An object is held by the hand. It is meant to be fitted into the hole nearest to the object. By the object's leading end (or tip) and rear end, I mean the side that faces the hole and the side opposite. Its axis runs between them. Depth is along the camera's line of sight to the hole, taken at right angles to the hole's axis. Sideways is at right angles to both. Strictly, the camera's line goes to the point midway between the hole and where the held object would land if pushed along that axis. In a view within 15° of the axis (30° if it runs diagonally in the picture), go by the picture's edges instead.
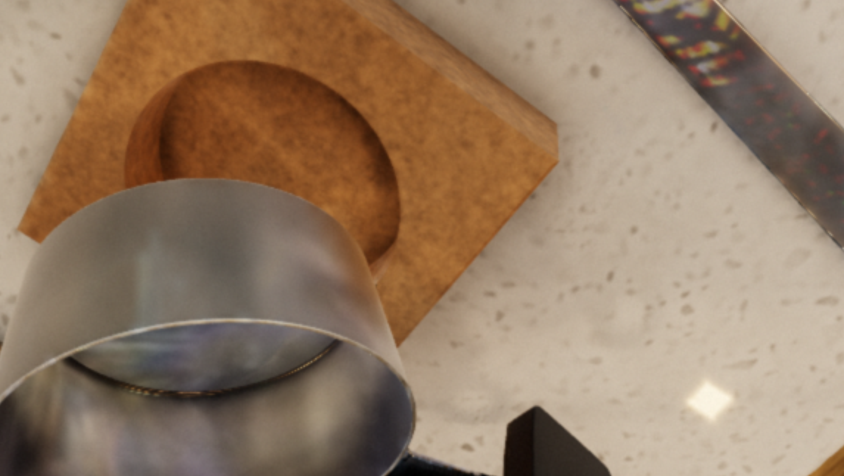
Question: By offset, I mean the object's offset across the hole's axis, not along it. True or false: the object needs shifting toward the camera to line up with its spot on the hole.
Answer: False
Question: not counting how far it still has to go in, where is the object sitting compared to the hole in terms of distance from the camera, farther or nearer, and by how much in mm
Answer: nearer, 3 mm
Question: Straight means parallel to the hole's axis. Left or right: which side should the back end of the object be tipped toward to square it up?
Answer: Left
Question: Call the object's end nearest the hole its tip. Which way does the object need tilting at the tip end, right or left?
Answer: Right
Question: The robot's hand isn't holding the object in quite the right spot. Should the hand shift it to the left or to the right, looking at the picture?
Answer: It should shift it to the left.
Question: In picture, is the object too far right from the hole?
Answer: Yes
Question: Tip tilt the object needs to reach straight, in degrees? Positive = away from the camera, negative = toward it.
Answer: +4°
